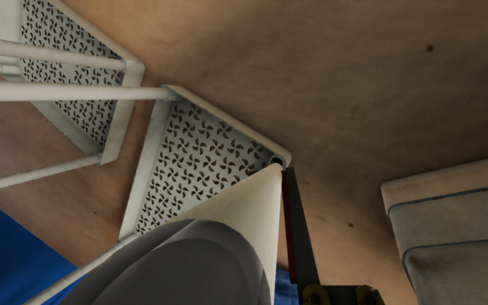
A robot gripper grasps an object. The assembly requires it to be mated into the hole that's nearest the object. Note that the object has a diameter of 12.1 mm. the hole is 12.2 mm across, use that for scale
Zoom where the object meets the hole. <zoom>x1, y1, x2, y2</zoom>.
<zoom>220, 110, 320, 210</zoom>
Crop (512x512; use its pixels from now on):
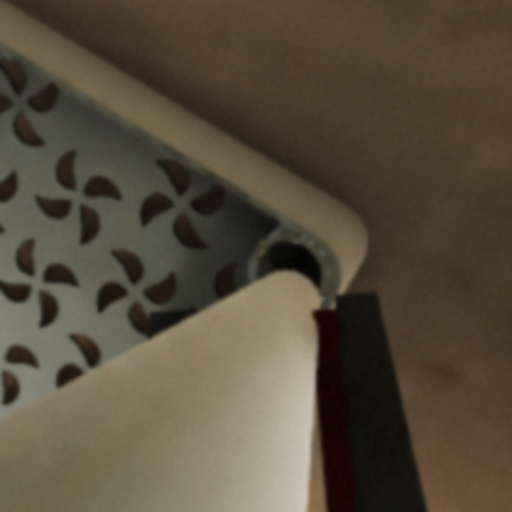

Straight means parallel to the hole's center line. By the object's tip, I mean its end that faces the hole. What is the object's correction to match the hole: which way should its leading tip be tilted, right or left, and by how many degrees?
Right, 13 degrees

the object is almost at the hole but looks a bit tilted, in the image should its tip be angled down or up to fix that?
its tip should be angled up.

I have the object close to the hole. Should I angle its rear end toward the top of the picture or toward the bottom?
Bottom
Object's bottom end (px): [286, 303]
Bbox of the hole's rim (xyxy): [256, 242, 320, 305]
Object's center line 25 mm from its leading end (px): [280, 312]
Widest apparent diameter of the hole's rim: 66 px
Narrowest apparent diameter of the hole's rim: 60 px
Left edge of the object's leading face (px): [252, 299]
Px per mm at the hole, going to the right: 5.2
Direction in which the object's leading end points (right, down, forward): [0.17, 0.02, 0.98]
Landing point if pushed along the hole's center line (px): [301, 287]
